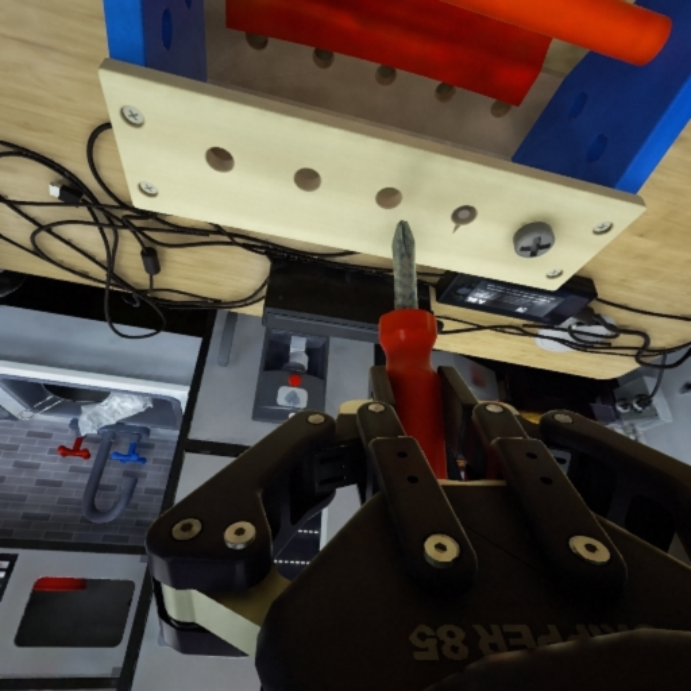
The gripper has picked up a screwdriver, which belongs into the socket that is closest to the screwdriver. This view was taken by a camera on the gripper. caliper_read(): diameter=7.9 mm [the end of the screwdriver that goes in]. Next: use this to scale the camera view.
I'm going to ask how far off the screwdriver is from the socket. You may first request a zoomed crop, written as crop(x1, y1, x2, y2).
crop(330, 160, 470, 300)
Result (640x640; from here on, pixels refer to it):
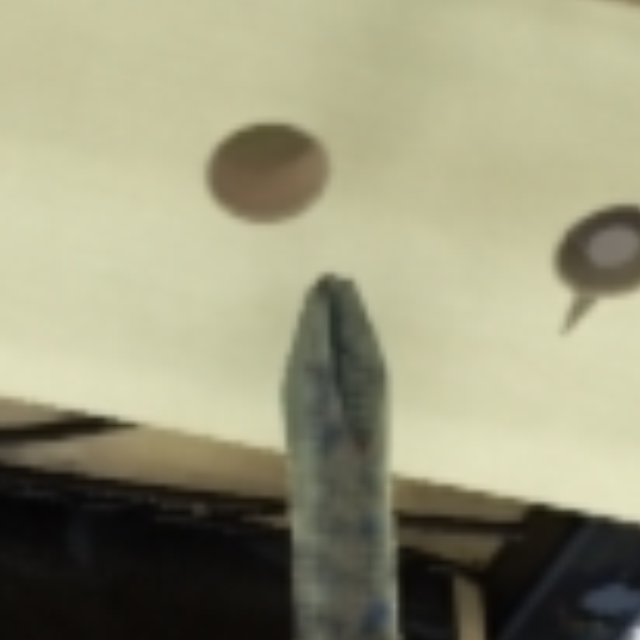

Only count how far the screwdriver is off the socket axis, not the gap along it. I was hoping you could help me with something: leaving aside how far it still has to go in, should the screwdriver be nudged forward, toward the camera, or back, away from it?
forward

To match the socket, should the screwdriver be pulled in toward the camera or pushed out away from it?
Pulled in

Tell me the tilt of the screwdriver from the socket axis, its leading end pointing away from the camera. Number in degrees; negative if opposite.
-9

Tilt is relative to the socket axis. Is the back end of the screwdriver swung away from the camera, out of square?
Yes

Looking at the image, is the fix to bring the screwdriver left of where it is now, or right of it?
The fix is to bring it left.

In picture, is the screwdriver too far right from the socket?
Yes
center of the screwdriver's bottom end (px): [331, 284]
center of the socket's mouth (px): [267, 174]
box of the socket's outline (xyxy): [210, 127, 325, 219]
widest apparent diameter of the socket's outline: 115 px
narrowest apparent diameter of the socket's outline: 92 px
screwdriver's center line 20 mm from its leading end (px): [338, 448]
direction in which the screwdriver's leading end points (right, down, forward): [0.02, -0.93, 0.36]
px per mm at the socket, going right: 9.5
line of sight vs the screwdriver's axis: 53°
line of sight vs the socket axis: 40°
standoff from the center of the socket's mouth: 12 mm
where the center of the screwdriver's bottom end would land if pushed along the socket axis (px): [328, 207]
